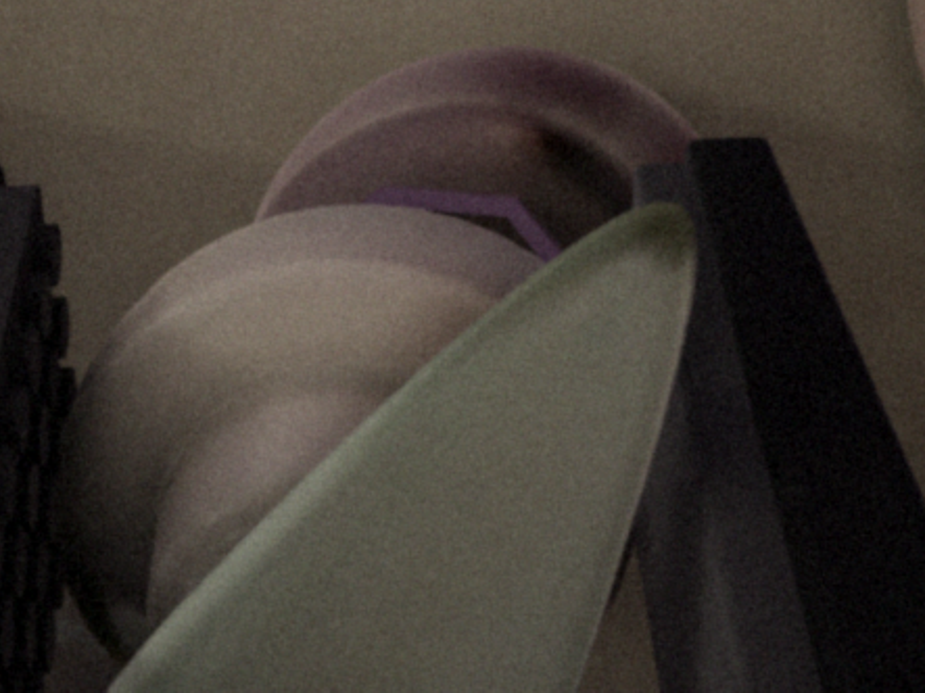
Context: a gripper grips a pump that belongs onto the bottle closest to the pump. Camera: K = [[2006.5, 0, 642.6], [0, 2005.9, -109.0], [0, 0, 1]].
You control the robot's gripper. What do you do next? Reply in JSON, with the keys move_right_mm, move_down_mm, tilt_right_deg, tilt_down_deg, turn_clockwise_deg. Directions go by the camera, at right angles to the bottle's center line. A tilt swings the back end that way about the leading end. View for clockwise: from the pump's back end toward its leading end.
{"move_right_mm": 0.1, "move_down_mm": 0.2, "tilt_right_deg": -5, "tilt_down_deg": -22, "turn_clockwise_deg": 0}
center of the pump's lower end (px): (365, 445)
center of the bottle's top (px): (433, 361)
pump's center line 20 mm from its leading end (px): (346, 680)
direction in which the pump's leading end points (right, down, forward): [-0.09, -0.29, 0.95]
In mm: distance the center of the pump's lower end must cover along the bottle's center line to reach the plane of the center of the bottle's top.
Hard to tell when looking along the axis: roughly 31 to 47 mm. A look from the side would settle it.
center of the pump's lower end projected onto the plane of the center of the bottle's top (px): (431, 359)
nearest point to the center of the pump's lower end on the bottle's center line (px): (368, 448)
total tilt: 23°
